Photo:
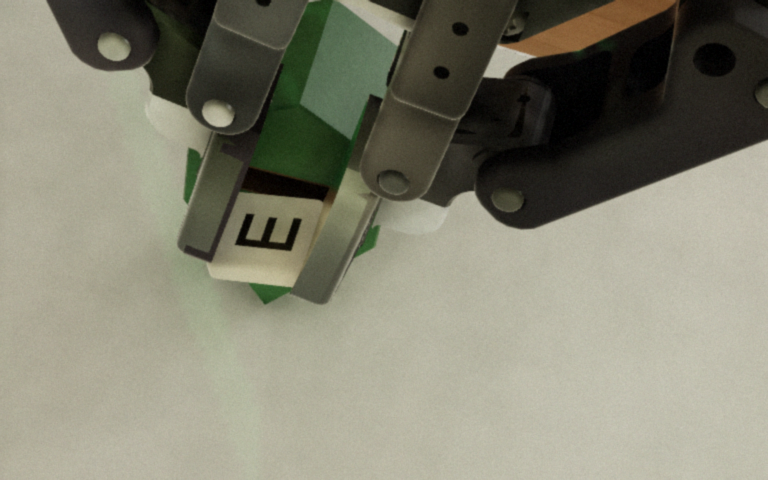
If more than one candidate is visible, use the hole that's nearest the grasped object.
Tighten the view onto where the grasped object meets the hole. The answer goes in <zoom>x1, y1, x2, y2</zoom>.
<zoom>200, 110, 390, 300</zoom>
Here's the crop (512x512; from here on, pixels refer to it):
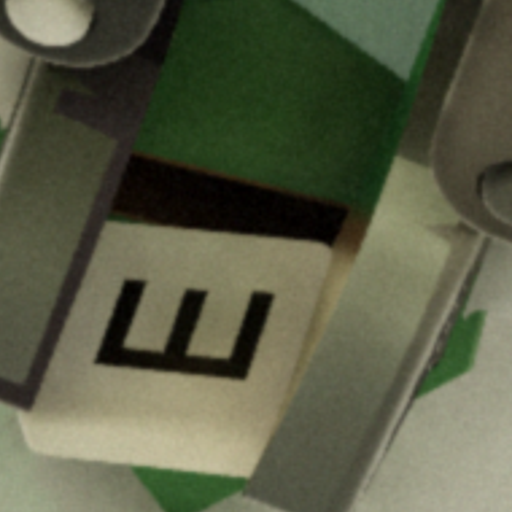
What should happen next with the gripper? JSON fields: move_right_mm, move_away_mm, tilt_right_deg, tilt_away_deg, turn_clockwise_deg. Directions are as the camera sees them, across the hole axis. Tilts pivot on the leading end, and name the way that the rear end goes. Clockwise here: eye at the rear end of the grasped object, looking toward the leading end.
{"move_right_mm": 0.0, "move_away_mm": 0.1, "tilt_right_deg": 1, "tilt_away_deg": -1, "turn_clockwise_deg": 15}
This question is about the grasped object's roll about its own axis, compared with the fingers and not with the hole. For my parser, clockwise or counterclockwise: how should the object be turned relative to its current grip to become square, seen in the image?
clockwise
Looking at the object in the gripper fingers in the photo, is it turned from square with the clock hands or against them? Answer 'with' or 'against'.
against
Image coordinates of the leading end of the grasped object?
[216, 247]
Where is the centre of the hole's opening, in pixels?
[228, 209]
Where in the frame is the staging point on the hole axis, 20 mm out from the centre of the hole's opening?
[162, 418]
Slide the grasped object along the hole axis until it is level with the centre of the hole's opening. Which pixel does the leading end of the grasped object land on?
[229, 208]
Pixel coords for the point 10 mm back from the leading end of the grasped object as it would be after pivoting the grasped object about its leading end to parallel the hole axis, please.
[183, 351]
